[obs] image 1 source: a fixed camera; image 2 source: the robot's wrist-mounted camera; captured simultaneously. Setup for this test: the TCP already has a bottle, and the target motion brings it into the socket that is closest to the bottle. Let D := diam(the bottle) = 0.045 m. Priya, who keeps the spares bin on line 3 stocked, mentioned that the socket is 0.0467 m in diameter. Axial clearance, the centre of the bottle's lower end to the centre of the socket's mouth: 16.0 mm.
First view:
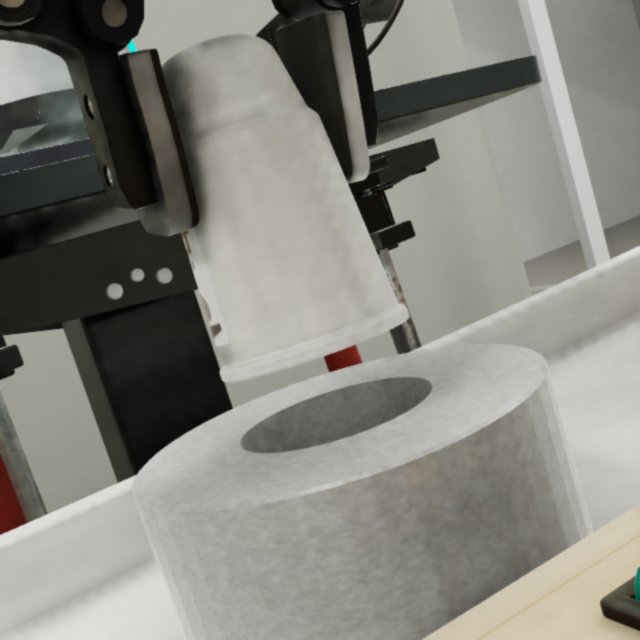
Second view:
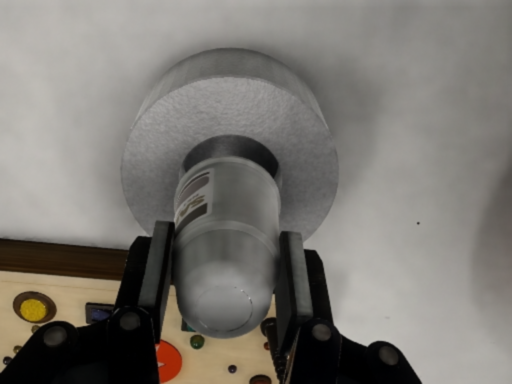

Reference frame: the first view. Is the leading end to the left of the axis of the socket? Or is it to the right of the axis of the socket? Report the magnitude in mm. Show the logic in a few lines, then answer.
Leading end at (316, 349), socket at (335, 412)
Gap along the axis ≈ 16.0 mm
Pushed straight in, it lands at (336, 414)
Its miss has a component of 0.5 px to the right
Scale that way ≈ 4.3 px/mm
Offset = 0.5 / 4.3 = 0.1 mm
Answer: Right, 0.1 mm

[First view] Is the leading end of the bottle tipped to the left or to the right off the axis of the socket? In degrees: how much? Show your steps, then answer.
Leading end at (316, 349)
50 mm back along its center line: (243, 140)
If it were straight, that would be at (249, 136)
The difference has a component of 7.6 px to the left
At about 4.48 px/mm, that's 7.6 / 4.48 = 1.7 mm
Its rear end leans asin(1.7 / 50) = 2° that way, so its leading end points to the right
Answer: Right, 2 degrees

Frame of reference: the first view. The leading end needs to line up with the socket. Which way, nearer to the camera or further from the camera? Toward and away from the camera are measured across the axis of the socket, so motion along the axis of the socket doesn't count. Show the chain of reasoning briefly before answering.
The first view: leading end at (316, 349), socket at (335, 412)
The second view: leading end at (227, 204), socket at (230, 182)
Let g be the gap along the axis, d the offset away from the first view's camera, and s the offset to the right in the first view
s ≈ 0.1 mm
In the first view it looks 15.0 mm out along the axis: 0.97 g + 0.24 d = 15.0
In the second view it looks 9.5 mm out along the axis: 0.48 g - 0.75 d + 0.45 s = 9.5
Solving: g = 16.0 mm, d = -2.3 mm
Answer: Further

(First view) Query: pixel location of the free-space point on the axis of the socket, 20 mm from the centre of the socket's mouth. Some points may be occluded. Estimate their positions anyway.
(310, 331)

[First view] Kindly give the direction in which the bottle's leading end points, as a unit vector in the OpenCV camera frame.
[0.33, 0.94, 0.05]

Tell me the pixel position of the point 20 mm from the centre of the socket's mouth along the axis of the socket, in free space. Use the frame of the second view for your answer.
(230, 205)

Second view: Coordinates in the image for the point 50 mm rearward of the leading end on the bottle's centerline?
(227, 271)

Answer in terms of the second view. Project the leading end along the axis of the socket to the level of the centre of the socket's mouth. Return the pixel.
(228, 186)
